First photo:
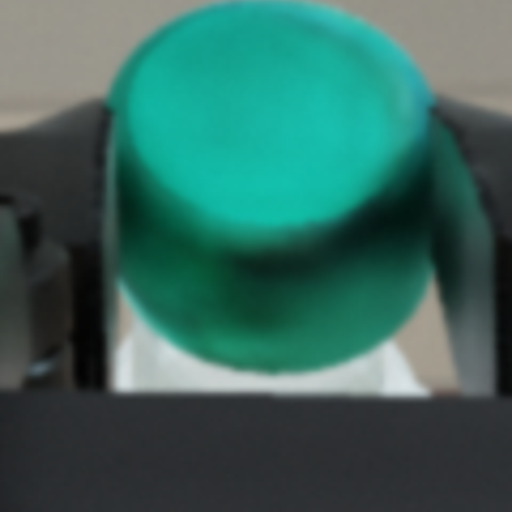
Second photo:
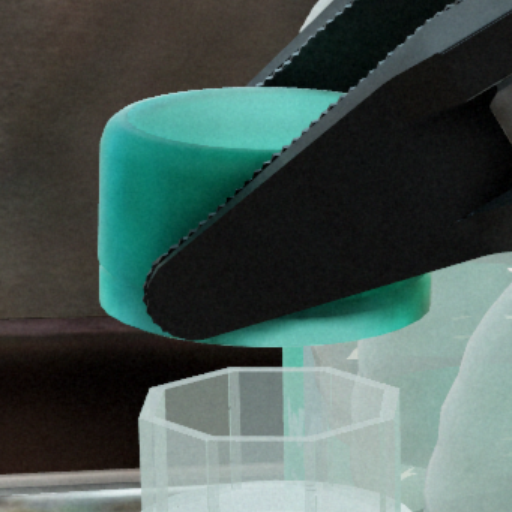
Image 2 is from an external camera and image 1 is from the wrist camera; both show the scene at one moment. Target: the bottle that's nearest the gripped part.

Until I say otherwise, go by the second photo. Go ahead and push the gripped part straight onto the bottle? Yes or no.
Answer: No. Swing the gripped part's top 2 deg to the left, pivoting on its bottom. Then push it straight on.
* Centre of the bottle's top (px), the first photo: (260, 304)
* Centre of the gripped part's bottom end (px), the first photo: (269, 237)
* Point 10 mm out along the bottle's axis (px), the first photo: (260, 234)
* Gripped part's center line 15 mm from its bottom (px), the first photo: (270, 130)
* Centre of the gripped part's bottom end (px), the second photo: (265, 304)
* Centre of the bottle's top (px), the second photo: (270, 402)
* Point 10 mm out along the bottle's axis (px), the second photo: (268, 299)
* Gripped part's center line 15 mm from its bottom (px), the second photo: (267, 146)
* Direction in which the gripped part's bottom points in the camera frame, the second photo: [-0.02, 0.94, 0.34]
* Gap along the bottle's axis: 9.3 mm
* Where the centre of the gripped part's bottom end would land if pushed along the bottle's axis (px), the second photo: (267, 400)
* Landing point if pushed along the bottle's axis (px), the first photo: (269, 302)
